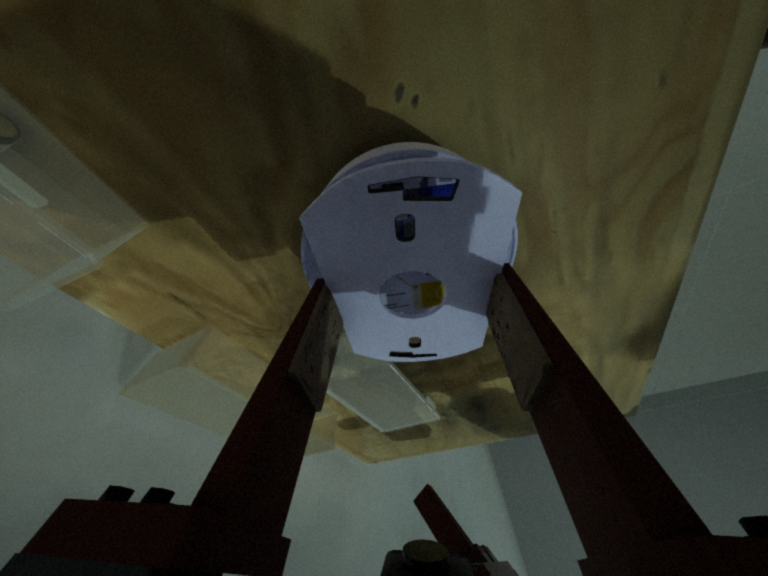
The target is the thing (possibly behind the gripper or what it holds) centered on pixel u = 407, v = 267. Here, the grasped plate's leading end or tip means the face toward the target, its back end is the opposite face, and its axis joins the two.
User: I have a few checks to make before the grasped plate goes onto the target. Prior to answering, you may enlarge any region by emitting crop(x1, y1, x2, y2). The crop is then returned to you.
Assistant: crop(200, 0, 620, 420)
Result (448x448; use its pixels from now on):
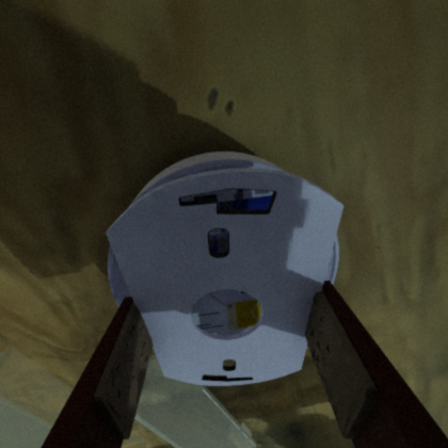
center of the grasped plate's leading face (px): (224, 313)
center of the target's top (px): (221, 284)
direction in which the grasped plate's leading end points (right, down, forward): [0.05, -0.70, 0.71]
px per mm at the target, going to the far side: 1.9
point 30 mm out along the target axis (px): (228, 333)
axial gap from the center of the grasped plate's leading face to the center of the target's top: 24.0 mm
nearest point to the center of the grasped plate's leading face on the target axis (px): (227, 321)
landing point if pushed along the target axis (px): (219, 277)
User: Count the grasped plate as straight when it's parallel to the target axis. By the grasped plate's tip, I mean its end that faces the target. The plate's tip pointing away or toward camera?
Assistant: toward
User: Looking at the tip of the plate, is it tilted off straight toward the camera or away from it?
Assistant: Toward
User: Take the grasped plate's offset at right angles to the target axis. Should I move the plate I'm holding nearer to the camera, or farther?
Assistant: I should move it farther.
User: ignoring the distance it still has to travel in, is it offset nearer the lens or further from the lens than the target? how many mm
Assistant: nearer the lens, 4.1 mm
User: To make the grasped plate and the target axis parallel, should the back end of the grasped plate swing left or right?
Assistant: right
